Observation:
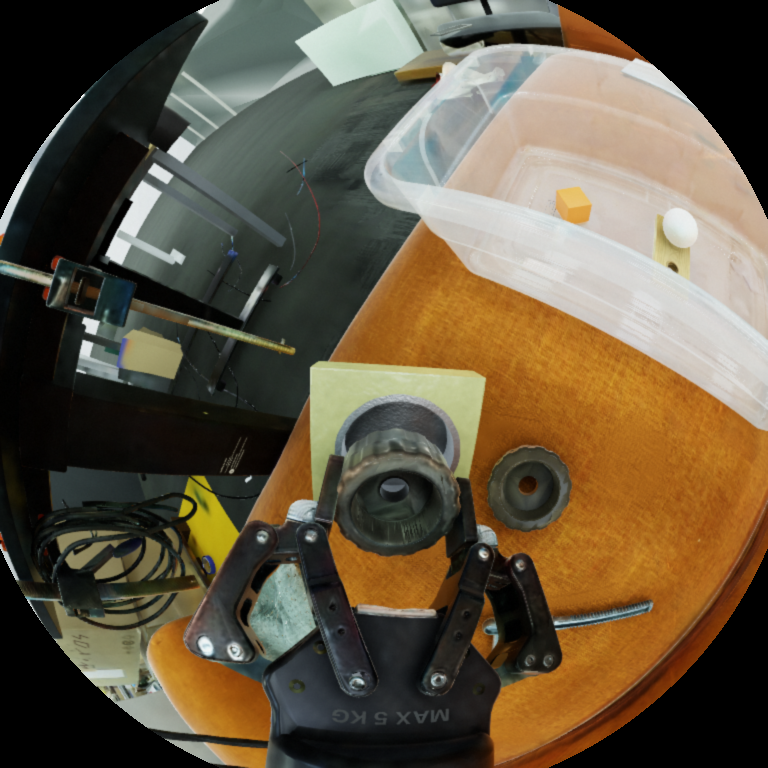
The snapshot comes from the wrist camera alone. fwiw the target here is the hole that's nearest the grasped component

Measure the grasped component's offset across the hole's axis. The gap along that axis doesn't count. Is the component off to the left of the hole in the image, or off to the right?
It's off to the left.
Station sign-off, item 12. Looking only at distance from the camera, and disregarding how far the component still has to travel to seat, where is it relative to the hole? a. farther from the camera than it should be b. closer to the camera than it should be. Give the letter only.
a
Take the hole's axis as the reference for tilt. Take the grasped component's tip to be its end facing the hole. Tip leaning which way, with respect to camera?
Away from the camera.
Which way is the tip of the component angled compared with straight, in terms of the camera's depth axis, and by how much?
Away from the camera, 4°
